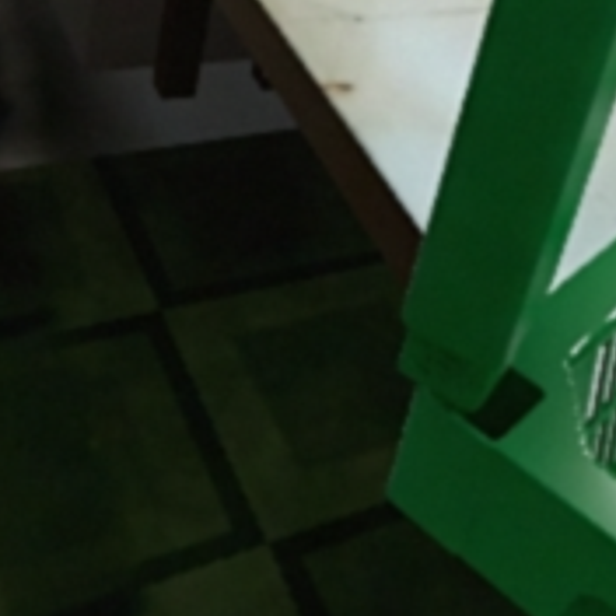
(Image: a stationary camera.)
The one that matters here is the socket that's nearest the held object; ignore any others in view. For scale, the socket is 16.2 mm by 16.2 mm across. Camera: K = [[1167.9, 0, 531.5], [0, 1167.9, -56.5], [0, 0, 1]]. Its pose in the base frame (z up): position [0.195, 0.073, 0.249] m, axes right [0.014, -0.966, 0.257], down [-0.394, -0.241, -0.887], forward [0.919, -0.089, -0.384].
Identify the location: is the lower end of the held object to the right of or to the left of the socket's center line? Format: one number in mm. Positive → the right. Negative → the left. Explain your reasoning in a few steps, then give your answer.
Bottom at (454, 364), socket at (486, 390)
Gap along the axis ≈ 4.8 mm
Pushed straight in, it lands at (448, 385)
Its miss has a component of 37.4 px to the left
Scale that way ≈ 5.76 px/mm
Offset = 37.4 / 5.76 = 6.5 mm
So: -6.5
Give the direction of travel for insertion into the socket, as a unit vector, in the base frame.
[0.00, 0.00, -1.00]
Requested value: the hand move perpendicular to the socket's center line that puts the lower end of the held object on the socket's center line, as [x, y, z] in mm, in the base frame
[0.6, -6.7, 0.0]
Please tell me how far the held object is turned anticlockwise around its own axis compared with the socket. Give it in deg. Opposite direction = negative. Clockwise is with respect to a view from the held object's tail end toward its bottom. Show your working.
Across its bottom, its midline runs from (416, 343) to (494, 387)
Matched to the socket, that would run from (420, 338) to (490, 391)
So it's rolled about 11° anticlockwise
So: +11
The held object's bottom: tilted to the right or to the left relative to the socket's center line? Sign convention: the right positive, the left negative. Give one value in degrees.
0
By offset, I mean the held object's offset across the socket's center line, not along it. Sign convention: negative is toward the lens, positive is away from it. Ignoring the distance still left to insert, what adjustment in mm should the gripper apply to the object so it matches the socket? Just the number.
1.7
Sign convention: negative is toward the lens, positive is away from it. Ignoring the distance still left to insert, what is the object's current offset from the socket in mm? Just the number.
-1.7
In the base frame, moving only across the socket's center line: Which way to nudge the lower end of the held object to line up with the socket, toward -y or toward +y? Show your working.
Move to the right ≈ 6.5 mm, along [-0.16, -0.99, 0.00]
Move further from the camera ≈ 1.7 mm, along [0.99, -0.16, 0.00]
y: 6.5 × -0.99 + 1.7 × -0.16 = -6.7 mm
So: -y
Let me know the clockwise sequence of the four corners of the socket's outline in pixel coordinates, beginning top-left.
(422, 386), (477, 342), (548, 394), (495, 444)
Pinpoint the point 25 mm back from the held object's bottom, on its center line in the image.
(491, 250)
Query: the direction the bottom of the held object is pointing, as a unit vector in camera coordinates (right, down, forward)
[-0.26, 0.88, 0.38]
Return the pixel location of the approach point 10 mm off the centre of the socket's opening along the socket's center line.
(500, 347)
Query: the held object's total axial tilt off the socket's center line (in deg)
0°
